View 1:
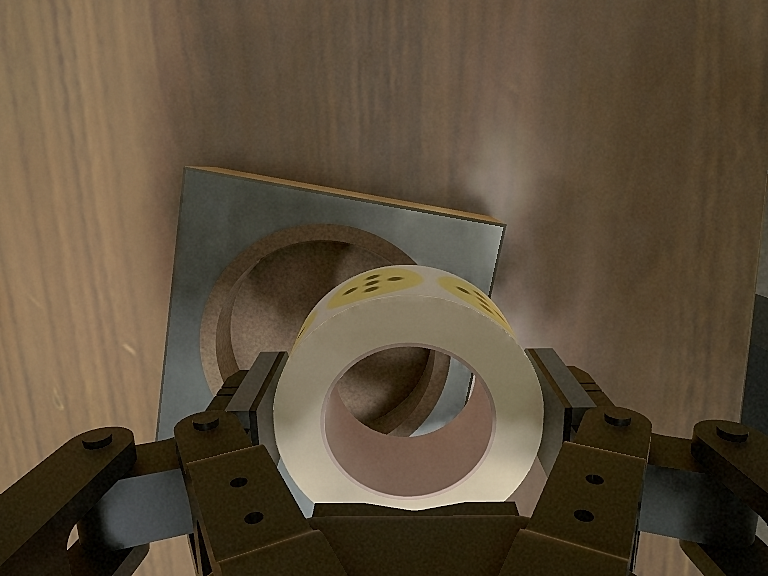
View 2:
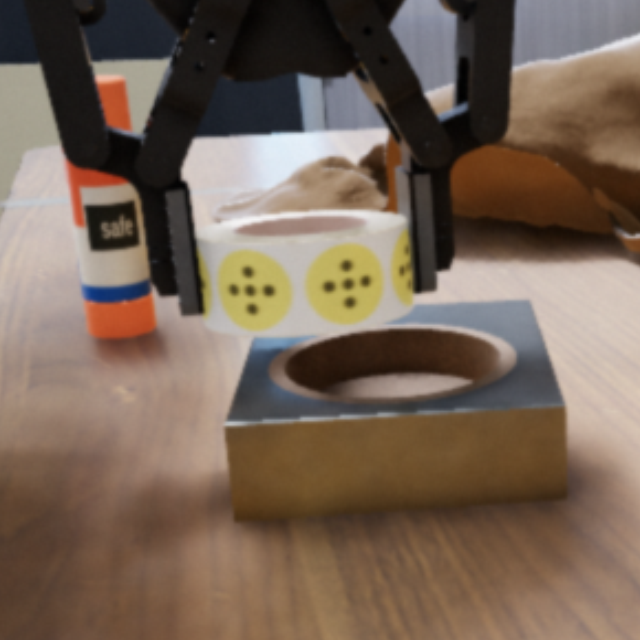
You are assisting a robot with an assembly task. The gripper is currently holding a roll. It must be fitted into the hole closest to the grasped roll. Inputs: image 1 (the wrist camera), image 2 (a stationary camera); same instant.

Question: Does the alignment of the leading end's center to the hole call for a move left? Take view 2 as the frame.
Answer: No
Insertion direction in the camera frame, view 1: [0.02, -0.20, 0.98]
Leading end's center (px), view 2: (310, 313)

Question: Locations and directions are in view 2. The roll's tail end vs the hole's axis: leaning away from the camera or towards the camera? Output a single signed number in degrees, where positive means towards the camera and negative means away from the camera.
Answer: -5
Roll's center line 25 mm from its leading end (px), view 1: (407, 419)
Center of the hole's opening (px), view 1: (325, 349)

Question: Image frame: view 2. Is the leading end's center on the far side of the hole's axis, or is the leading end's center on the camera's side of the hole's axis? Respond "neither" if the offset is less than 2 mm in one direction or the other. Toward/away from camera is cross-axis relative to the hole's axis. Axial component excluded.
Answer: neither

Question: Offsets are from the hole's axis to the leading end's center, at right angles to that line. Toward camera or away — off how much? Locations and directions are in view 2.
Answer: 1.5 mm toward the camera.
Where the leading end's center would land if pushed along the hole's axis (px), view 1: (404, 354)
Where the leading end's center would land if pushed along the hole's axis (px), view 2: (315, 367)
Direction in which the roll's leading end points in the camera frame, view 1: [0.01, -0.28, 0.96]
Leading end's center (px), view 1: (405, 374)
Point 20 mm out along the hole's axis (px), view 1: (316, 371)
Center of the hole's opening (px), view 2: (394, 360)
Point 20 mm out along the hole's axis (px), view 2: (390, 300)

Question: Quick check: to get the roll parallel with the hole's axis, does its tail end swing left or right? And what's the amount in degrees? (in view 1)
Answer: Left, 1 degree
